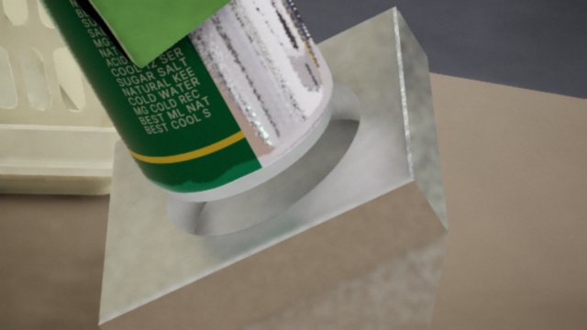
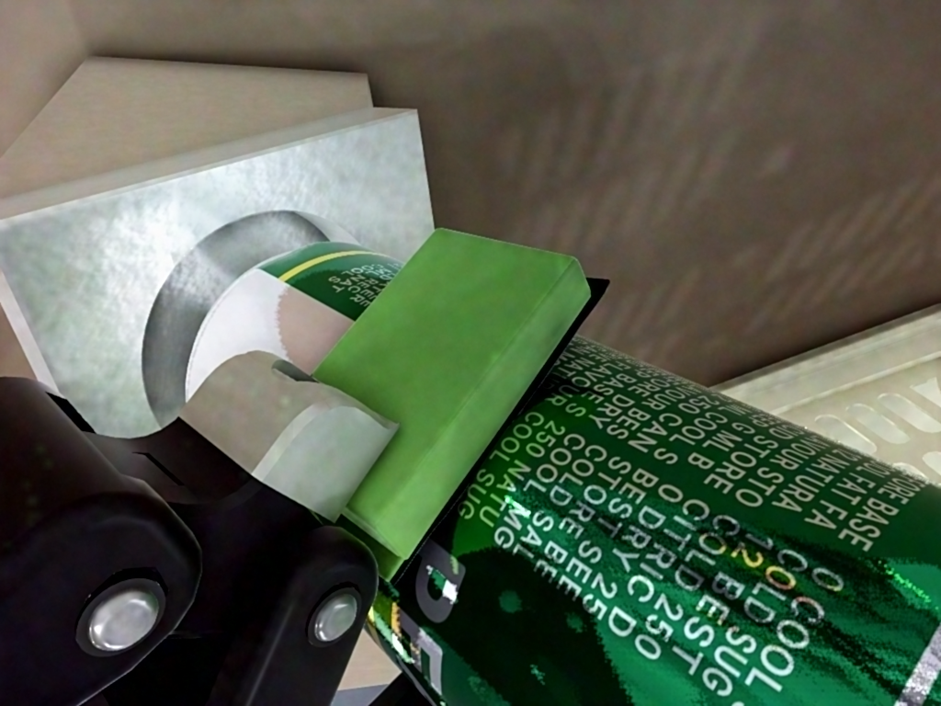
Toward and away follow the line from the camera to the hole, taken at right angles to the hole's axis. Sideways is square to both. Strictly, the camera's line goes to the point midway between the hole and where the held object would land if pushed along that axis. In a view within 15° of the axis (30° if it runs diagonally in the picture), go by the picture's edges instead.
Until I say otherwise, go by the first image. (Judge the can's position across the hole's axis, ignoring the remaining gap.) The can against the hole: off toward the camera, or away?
away

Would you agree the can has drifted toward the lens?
No

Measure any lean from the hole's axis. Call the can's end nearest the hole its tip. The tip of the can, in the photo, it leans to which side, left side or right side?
left

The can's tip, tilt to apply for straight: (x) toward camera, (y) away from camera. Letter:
y

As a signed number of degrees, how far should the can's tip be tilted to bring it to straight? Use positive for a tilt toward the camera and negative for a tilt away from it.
-1.7°

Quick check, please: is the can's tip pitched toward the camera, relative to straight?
Yes

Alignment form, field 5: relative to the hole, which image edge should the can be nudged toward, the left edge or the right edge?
Right edge
